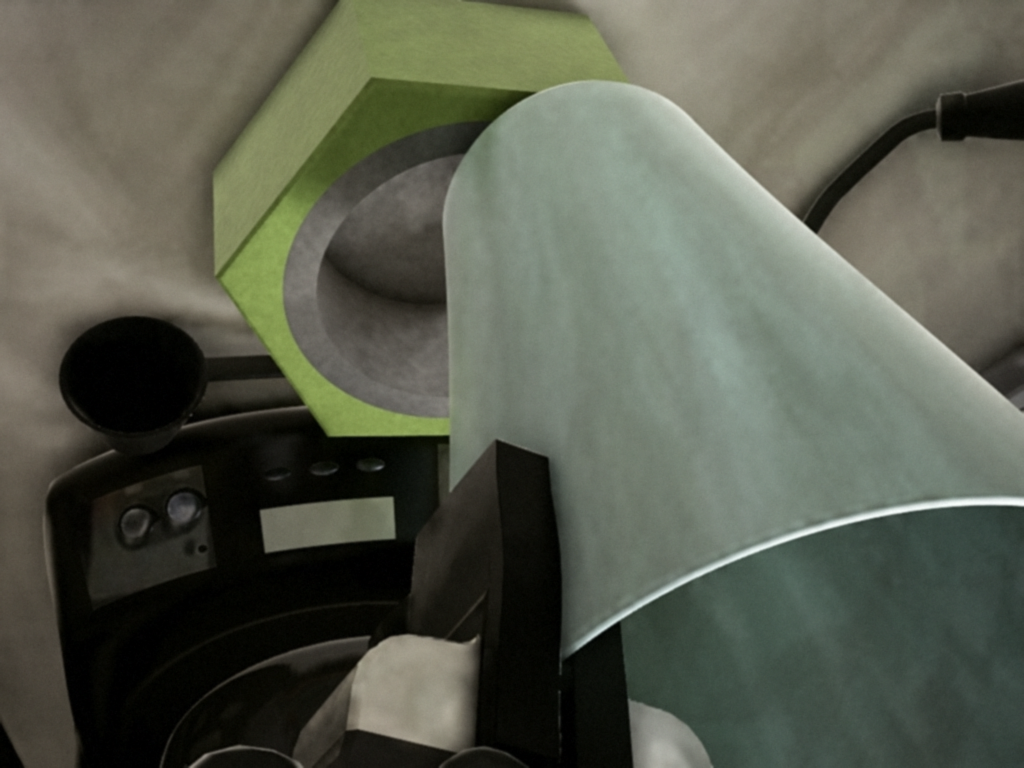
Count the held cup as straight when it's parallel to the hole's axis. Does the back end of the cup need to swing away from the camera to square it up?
Yes

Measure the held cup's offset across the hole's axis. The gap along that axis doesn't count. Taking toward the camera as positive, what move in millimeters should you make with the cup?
-14.6 mm

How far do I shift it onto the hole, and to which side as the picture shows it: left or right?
28.3 mm to the left

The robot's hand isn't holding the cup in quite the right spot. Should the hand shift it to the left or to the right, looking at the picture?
It should shift it to the left.
